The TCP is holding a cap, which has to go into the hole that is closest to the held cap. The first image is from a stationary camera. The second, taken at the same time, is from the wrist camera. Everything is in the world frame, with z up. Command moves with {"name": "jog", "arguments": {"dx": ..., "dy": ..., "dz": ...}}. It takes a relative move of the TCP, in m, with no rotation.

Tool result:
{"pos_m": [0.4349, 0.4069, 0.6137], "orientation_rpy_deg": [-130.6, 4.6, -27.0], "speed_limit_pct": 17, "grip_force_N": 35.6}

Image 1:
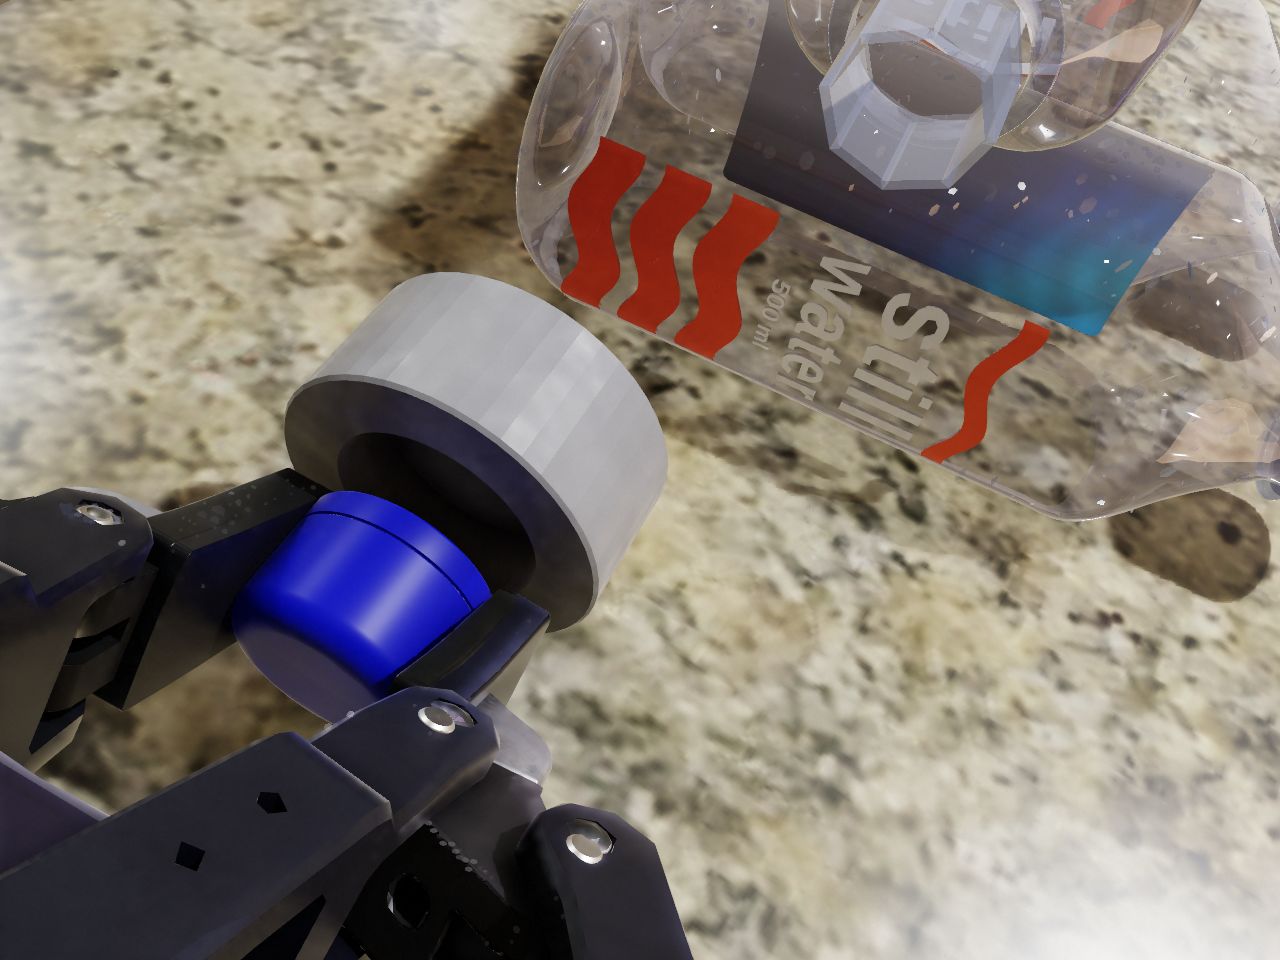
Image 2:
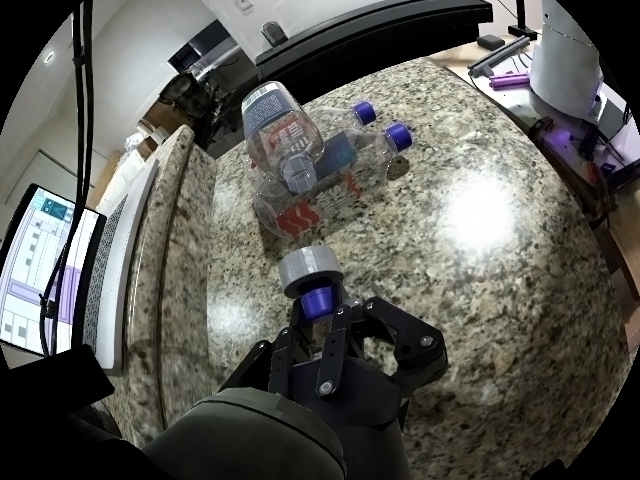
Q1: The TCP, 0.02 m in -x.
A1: {"name": "jog", "arguments": {"dx": -0.0200, "dy": 0.0000, "dz": 0.0000}}
